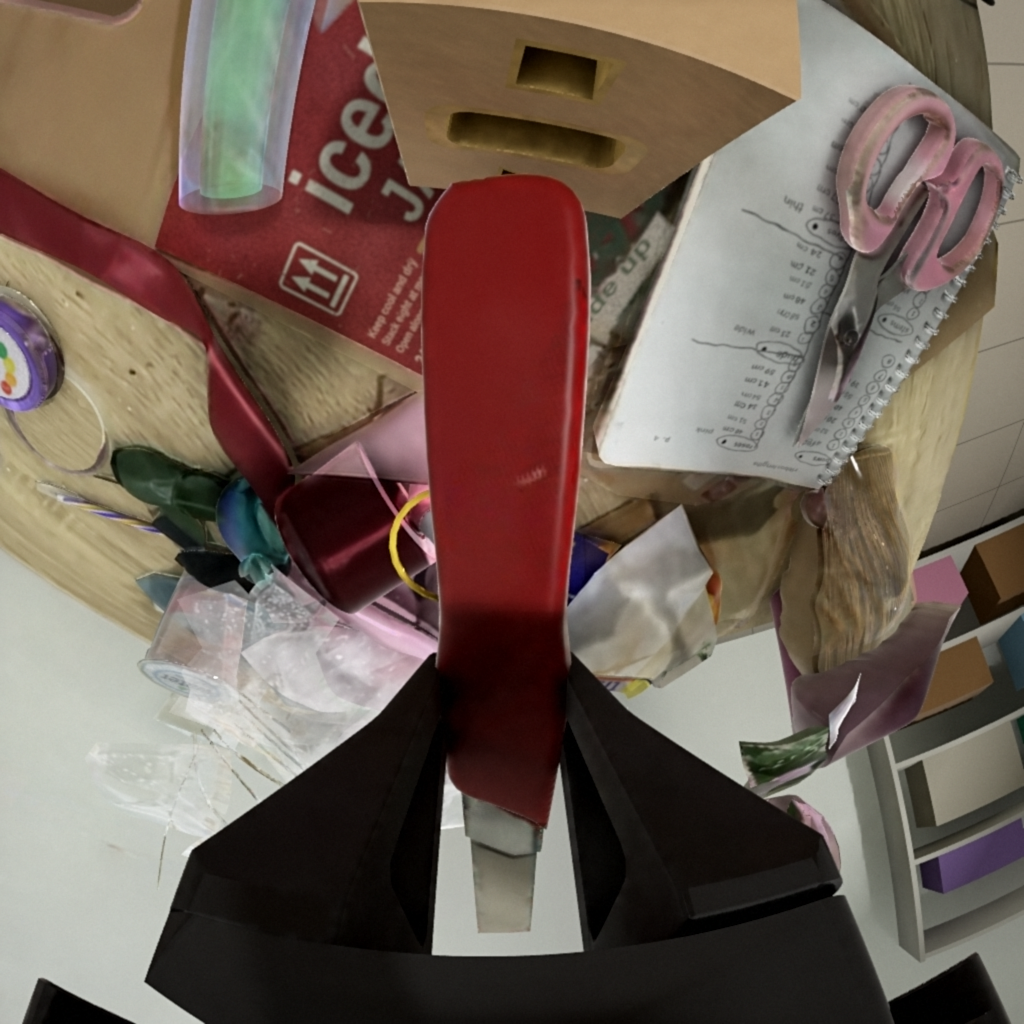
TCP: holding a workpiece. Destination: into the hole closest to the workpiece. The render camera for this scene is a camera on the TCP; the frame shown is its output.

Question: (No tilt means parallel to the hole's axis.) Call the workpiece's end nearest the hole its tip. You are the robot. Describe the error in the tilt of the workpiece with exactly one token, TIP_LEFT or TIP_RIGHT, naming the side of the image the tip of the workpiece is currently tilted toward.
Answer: TIP_LEFT
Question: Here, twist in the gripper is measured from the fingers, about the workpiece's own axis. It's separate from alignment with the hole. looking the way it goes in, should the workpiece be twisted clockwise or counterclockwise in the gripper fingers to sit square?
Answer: clockwise
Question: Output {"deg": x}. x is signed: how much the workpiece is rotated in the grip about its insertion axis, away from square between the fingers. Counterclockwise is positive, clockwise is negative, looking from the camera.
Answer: {"deg": 13}
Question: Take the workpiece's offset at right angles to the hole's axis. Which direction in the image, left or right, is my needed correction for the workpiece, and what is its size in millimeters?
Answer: Right, 3.5 mm
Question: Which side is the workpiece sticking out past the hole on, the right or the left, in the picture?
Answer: left
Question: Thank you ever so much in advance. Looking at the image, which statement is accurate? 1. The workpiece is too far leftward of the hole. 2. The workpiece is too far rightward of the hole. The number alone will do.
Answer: 1
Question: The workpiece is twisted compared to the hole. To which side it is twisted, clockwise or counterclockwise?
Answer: Counterclockwise
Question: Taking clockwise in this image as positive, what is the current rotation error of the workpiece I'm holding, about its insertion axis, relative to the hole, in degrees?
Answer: -17°
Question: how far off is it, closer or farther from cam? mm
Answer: farther, 0.9 mm
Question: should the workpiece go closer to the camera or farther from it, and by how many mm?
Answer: closer to the camera, 0.9 mm
